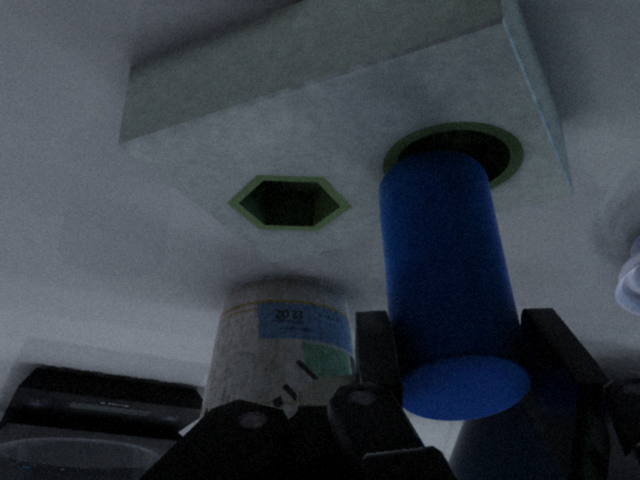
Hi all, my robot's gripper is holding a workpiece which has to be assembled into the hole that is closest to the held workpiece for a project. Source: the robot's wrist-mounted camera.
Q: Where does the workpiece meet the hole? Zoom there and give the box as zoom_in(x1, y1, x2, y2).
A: zoom_in(250, 30, 640, 420)
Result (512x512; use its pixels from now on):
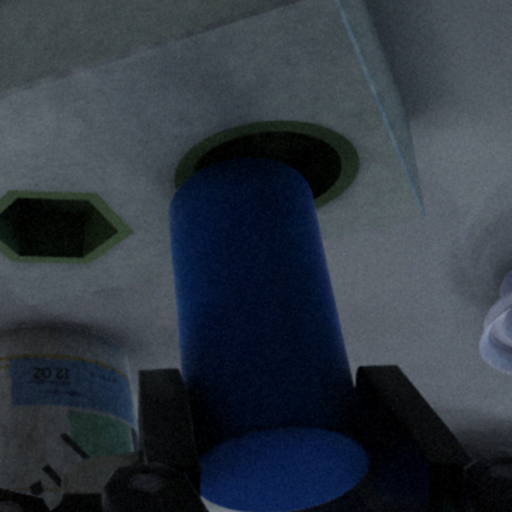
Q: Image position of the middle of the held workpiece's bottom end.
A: [239, 209]
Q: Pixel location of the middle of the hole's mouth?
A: [265, 175]
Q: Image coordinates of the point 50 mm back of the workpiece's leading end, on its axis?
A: [273, 418]
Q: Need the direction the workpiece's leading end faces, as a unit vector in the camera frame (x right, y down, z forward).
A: [-0.01, -0.76, 0.65]
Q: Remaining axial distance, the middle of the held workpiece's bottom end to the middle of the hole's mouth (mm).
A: 5 mm
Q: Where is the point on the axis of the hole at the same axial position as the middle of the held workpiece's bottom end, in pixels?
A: [267, 197]
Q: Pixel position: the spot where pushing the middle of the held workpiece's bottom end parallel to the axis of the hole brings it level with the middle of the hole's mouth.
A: [238, 187]
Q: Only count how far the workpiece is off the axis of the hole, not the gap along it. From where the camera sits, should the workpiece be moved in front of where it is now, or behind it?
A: in front
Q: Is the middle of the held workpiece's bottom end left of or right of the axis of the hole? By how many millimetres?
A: Left, 6 mm
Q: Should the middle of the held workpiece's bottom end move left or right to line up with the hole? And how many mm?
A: Right, 6 mm
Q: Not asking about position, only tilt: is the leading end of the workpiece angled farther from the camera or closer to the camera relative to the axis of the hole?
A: Farther
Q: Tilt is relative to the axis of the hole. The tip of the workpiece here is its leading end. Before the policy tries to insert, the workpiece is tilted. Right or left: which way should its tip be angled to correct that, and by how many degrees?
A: Right, 4 degrees
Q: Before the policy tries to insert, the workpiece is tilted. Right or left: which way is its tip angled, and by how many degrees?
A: Left, 4 degrees
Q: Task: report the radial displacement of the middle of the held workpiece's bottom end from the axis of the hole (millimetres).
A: 7 mm
